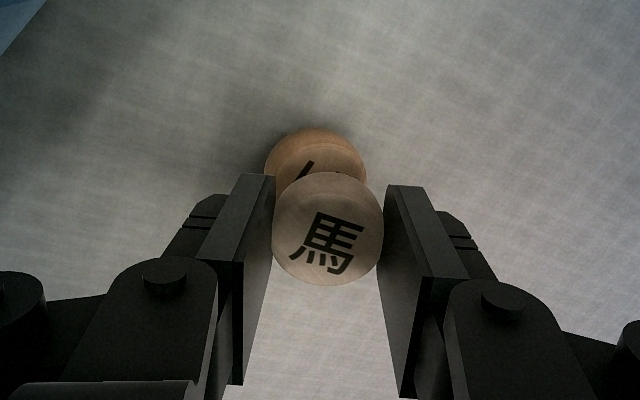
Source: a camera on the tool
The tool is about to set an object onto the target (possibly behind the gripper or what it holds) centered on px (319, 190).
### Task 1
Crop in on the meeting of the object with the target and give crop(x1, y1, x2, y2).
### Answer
crop(220, 100, 420, 300)
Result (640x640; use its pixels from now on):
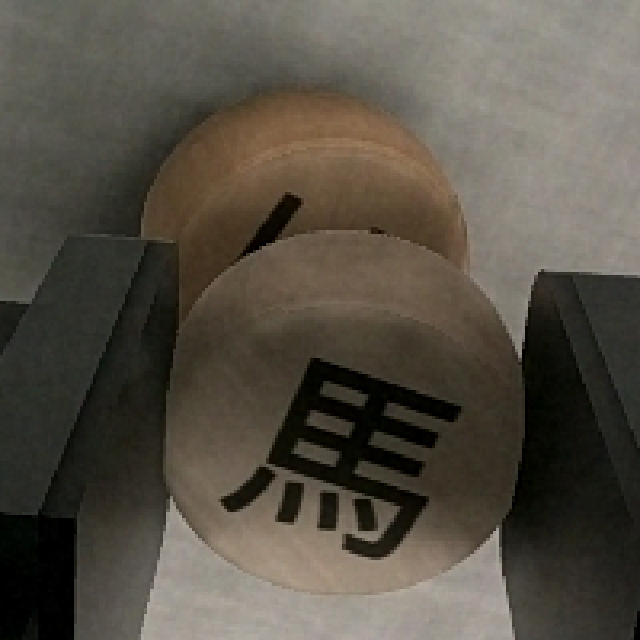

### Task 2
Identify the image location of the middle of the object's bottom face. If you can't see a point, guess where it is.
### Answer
[344, 375]

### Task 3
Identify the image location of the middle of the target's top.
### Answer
[319, 290]

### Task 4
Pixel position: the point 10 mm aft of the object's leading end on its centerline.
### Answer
[341, 458]

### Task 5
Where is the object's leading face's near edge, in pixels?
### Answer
[288, 230]

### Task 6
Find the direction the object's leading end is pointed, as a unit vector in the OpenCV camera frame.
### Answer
[0.03, -0.51, 0.86]

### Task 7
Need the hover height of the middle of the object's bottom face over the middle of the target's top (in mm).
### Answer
7.4 mm

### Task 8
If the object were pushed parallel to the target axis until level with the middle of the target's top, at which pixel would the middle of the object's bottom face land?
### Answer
[321, 320]

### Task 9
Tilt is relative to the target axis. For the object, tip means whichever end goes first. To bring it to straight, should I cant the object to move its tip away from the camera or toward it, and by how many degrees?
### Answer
Tip toward the camera, 7°

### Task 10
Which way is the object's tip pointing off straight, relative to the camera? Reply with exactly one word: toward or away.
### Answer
away

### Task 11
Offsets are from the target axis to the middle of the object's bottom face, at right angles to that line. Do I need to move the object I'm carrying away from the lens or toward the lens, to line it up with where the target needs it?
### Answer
I need to move it toward the lens.

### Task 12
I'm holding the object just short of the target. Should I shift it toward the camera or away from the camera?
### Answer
I should shift it toward the camera.

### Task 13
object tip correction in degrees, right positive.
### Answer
-13

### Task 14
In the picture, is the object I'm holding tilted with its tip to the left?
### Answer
No
